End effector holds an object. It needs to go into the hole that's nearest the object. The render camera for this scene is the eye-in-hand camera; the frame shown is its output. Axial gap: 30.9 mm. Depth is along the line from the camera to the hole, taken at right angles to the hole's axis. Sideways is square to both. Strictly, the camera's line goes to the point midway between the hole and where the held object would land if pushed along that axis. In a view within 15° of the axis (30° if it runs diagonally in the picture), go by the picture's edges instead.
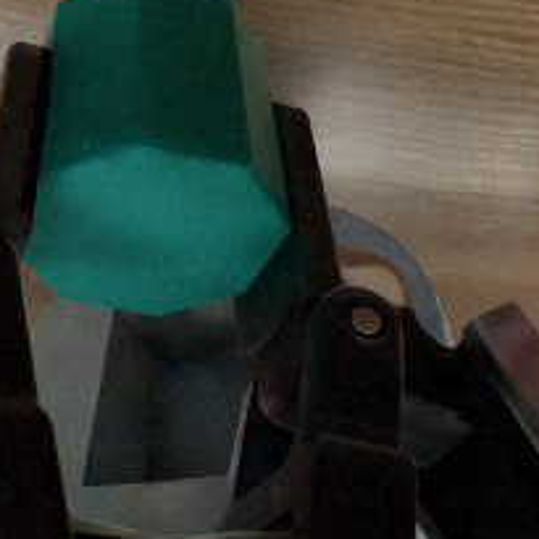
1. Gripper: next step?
Tilt the object's tail end 3° right and 3° farther from the camera, pivoting on its leading end. Roll it 5° clockwise, as seen from its tail end. Shift the object 18 mm left and 6 mm closer to the camera. Then push it straight in.
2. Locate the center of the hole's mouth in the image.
(197,378)
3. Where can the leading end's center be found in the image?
(198,209)
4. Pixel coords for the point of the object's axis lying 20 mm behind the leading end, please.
(145,137)
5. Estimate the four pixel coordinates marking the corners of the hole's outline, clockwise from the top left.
(114,306), (301,268), (304,463), (81,486)
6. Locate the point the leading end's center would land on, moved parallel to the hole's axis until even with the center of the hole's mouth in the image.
(262,307)
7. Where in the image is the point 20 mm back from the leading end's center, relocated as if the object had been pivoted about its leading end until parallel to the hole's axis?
(148,129)
